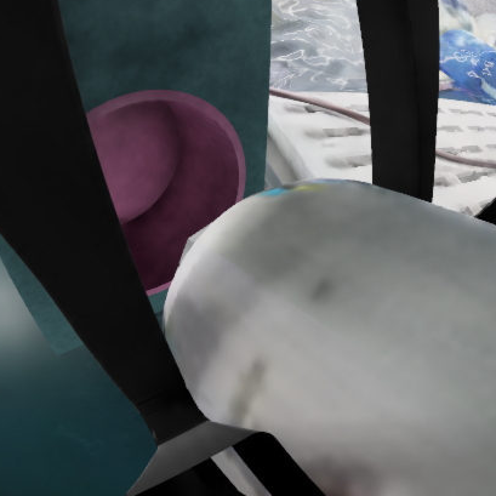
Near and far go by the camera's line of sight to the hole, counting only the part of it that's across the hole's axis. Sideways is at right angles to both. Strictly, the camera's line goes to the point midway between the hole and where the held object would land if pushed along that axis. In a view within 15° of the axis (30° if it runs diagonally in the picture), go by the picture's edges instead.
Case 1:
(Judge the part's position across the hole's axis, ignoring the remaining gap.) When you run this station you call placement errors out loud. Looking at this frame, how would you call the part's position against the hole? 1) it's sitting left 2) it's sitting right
2
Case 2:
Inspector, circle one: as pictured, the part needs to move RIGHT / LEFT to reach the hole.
Left
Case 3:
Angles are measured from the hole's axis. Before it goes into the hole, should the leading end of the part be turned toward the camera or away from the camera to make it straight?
toward
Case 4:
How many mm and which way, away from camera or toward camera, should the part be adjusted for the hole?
4 mm toward the camera.
